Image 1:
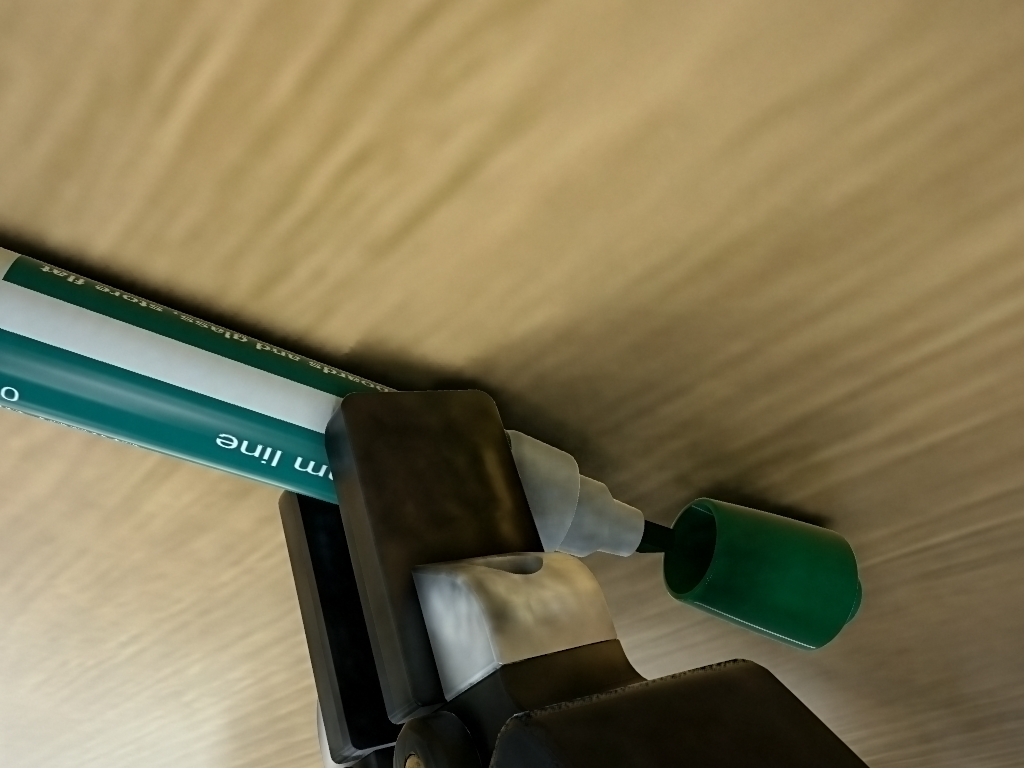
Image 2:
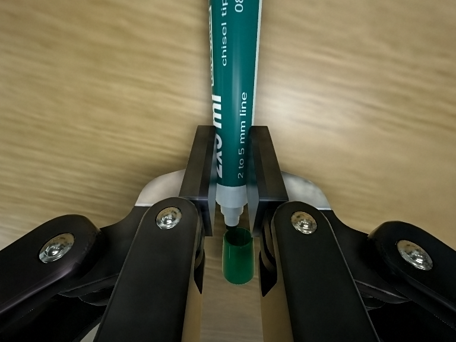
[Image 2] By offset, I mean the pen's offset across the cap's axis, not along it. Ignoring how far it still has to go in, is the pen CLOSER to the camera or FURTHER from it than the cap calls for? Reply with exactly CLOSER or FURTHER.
FURTHER
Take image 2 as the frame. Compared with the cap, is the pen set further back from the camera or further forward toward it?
Further back
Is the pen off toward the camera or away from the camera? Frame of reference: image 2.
away from the camera
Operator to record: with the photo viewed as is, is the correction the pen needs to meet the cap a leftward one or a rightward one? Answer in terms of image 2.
Rightward
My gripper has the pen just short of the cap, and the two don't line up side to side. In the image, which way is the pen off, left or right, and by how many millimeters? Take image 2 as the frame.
Left, 2.6 mm
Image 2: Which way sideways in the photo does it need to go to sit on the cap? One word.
right
